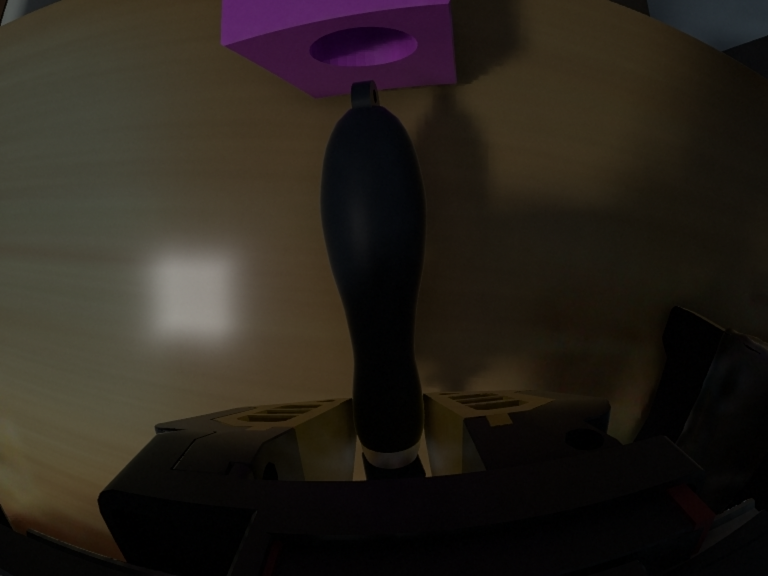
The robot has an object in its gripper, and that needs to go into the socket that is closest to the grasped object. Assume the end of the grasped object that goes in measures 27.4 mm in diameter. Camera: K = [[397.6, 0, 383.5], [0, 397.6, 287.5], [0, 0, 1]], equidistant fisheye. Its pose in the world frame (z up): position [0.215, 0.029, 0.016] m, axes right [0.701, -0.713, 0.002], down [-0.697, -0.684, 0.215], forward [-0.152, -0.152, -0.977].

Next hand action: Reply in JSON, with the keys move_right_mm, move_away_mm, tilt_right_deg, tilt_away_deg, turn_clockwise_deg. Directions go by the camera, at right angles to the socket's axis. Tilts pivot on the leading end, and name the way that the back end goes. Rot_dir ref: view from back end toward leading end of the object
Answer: {"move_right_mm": 0.2, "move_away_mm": 0.3, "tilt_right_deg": 0, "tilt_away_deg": -1, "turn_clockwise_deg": 0}
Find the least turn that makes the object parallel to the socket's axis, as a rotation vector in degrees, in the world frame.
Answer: [-1, 1, 0]
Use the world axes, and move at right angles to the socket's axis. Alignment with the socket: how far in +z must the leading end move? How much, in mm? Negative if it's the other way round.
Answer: -0.3
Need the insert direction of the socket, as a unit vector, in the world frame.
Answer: [0.67, 0.74, 0.00]
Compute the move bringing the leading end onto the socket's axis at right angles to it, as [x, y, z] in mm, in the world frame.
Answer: [0.1, -0.1, -0.3]
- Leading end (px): x=364, y=81
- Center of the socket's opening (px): x=363, y=48
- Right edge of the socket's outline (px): x=417, y=46
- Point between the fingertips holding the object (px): x=388, y=414
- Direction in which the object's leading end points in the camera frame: [-0.07, -0.97, -0.23]
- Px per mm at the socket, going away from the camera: 1.3
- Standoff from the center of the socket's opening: 10.0 mm
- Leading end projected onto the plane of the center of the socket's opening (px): x=362, y=48
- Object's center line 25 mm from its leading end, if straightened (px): x=370, y=171
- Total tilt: 1°
